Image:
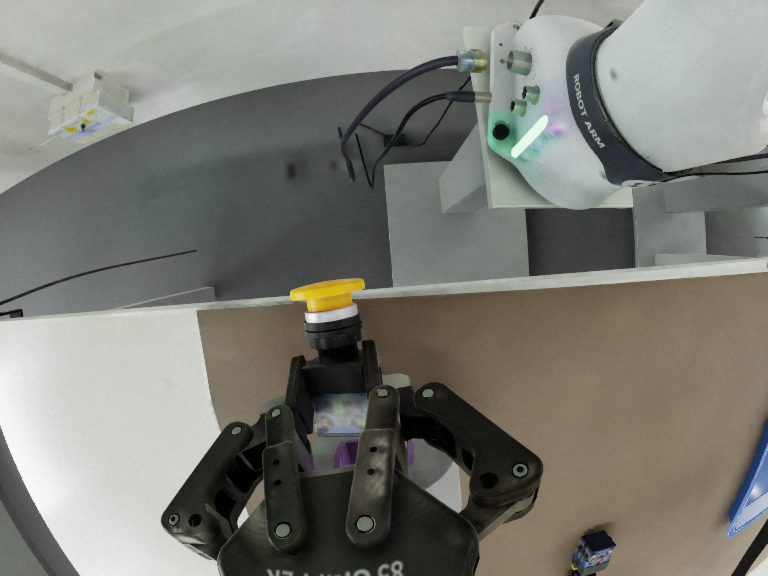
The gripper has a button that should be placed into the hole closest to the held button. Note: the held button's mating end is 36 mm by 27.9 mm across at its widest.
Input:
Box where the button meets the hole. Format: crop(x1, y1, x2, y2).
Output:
crop(210, 230, 530, 550)
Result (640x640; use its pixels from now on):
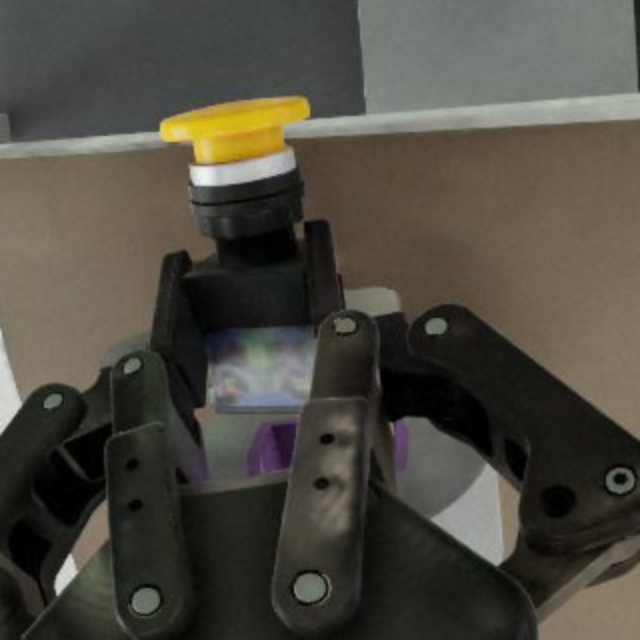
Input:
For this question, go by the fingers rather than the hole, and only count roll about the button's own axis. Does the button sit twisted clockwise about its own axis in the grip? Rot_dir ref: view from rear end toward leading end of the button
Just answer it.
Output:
Yes
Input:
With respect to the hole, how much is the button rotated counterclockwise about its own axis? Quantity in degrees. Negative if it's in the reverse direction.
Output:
-13.3
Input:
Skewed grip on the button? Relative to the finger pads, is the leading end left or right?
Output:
Left
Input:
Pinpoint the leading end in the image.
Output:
(285, 389)
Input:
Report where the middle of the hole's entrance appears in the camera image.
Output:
(327, 445)
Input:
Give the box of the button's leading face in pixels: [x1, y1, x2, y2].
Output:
[207, 364, 356, 413]
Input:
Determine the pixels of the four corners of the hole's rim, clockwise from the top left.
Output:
(264, 426), (390, 408), (400, 464), (255, 484)
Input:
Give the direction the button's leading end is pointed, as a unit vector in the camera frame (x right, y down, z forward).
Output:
[0.15, 0.99, 0.08]
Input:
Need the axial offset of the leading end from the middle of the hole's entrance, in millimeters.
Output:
20.8
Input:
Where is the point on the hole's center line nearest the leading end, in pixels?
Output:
(313, 383)
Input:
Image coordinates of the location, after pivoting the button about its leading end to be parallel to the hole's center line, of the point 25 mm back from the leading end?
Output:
(266, 306)
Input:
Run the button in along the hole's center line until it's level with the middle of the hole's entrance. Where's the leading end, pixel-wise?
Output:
(299, 450)
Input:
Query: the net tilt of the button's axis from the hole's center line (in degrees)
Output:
1.8
